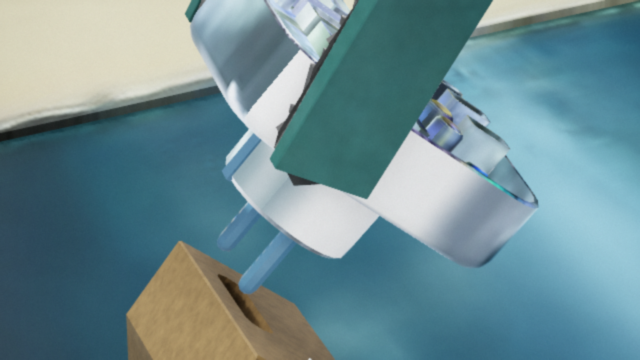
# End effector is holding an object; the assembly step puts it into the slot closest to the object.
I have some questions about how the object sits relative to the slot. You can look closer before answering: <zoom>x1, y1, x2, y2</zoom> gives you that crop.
<zoom>100, 130, 330, 360</zoom>
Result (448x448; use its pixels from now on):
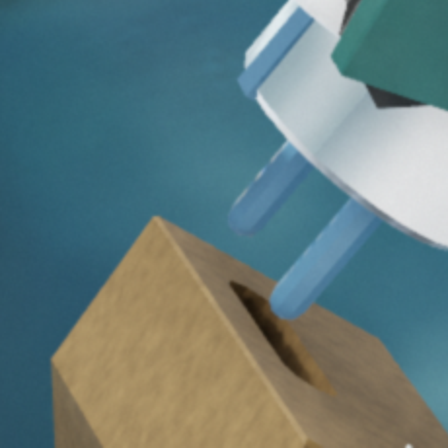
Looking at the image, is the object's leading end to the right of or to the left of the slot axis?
left
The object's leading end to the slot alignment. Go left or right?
right
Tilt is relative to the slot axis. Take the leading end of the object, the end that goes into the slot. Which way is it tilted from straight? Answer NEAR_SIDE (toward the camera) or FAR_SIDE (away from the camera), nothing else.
FAR_SIDE
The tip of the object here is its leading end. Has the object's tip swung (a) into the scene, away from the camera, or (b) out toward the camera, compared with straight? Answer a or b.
a
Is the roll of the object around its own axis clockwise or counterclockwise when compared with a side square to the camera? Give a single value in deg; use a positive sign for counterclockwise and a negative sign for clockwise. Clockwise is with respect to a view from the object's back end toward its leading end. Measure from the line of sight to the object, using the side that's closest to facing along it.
33
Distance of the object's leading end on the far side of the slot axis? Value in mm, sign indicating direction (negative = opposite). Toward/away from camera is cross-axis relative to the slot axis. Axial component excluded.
4.0
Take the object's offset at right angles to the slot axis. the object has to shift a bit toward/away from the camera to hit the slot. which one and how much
toward, 4.0 mm
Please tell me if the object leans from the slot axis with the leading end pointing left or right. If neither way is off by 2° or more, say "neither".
left
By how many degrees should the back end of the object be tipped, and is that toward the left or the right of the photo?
4°, toward the left.
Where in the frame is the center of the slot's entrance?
(282, 337)
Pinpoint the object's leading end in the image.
(256, 271)
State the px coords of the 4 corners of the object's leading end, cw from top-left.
(218, 215), (244, 230), (295, 329), (268, 313)
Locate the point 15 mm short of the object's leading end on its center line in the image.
(334, 180)
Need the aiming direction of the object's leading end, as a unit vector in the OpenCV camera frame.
[-0.63, 0.74, 0.22]
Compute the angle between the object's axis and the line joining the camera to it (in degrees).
74°
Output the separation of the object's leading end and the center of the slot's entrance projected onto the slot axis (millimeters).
3.9 mm
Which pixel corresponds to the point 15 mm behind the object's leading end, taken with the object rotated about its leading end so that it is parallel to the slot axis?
(327, 172)
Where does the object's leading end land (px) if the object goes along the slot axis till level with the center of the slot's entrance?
(238, 297)
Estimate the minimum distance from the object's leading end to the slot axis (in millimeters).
8.2 mm
